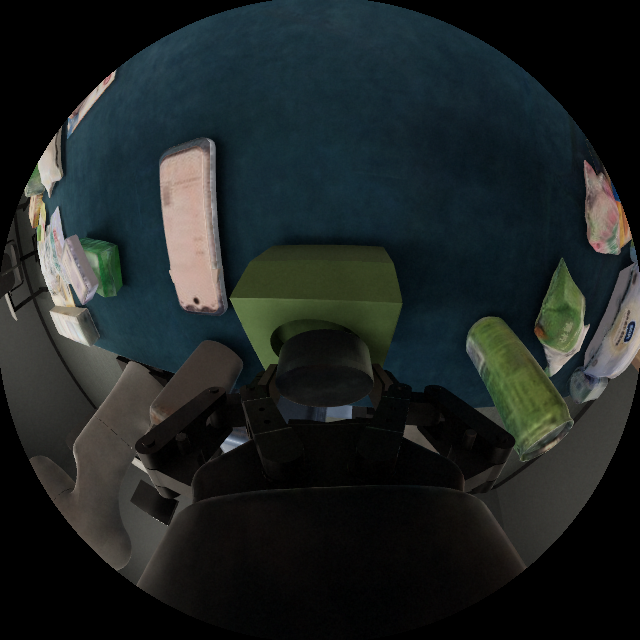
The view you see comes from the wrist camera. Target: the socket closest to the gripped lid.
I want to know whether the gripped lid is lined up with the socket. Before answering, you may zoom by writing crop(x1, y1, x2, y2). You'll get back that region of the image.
crop(200, 230, 430, 460)
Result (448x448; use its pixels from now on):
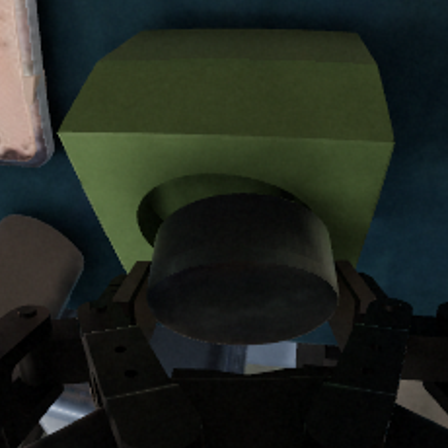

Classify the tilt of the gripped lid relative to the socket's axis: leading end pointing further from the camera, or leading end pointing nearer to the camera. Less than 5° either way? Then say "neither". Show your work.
If it were straight, the gripped lid would be seen about 59° from end-on
It's seen about 56° from end-on
Its tail end leans 59 - 56 = 3° nearer to the camera, so its leading end points further from the camera
=> neither

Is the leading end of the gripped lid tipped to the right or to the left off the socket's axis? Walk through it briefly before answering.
Leading end at [242, 249]
20 mm back along its center line: [243, 300]
If it were straight, that would be at [236, 301]
The difference has a component of 6.4 px to the right
At about 3.09 px/mm, that's 6.4 / 3.09 = 2.1 mm
Its tail end leans asin(2.1 / 20) = 6° that way, so its leading end points to the left
=> left

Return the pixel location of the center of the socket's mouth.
[228, 235]

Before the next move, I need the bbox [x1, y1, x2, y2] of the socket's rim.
[136, 174, 321, 279]

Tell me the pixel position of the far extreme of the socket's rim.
[223, 277]

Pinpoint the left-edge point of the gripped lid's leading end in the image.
[155, 245]

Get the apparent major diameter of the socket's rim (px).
187

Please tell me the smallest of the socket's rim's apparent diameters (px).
102

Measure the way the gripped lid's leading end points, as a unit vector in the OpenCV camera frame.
[0.00, -0.72, 0.69]

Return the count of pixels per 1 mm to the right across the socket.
2.8

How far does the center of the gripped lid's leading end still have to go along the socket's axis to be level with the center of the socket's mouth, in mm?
6.0 mm

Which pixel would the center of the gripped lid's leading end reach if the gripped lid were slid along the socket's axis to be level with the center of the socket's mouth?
[244, 235]

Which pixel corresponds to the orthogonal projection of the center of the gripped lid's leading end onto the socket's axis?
[226, 249]
